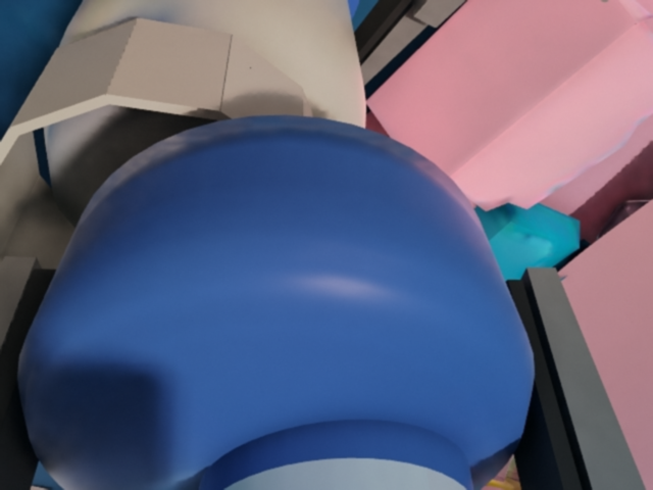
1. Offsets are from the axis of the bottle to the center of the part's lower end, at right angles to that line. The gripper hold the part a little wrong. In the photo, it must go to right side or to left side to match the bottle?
Left side

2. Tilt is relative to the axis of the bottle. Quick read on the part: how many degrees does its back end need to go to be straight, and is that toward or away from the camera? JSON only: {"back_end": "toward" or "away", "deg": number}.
{"back_end": "away", "deg": 2}
